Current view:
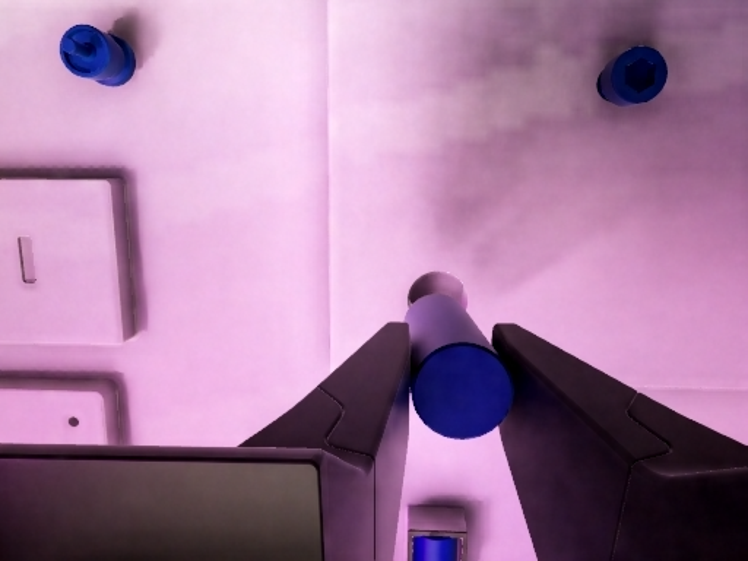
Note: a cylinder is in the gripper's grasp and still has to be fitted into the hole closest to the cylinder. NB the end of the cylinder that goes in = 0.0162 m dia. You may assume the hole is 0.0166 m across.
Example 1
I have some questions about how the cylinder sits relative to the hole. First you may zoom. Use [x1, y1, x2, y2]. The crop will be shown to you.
[340, 260, 560, 480]
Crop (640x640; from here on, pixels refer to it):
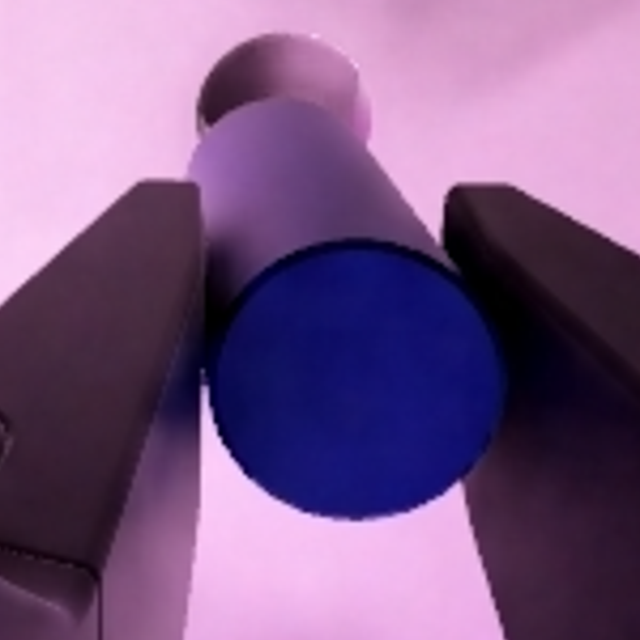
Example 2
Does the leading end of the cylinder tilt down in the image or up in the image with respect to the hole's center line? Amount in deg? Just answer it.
3 degrees down
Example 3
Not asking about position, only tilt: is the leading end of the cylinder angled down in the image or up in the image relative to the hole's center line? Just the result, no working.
Down
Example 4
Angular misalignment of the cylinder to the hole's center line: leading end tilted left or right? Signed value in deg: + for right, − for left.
-1
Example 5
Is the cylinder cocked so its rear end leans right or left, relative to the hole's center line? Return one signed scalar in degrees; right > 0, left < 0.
1
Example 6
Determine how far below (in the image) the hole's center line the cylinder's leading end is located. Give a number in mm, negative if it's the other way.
1.1
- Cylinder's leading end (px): [279, 191]
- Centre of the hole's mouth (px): [284, 117]
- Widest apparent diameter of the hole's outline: 174 px
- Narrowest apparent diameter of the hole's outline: 167 px
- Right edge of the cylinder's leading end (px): [377, 192]
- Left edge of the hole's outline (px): [196, 116]
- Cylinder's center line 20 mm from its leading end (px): [300, 252]
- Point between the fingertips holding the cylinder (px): [302, 258]
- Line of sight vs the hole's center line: 14 degrees
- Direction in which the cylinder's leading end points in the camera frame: [0.04, -0.14, 0.99]
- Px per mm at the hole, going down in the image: 10.0
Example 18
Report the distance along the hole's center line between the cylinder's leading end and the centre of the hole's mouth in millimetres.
Unclear when looking along the axis: about 8 to 25 mm. A side view would help.
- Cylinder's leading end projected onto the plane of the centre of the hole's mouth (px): [267, 128]
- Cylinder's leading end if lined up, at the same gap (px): [299, 178]
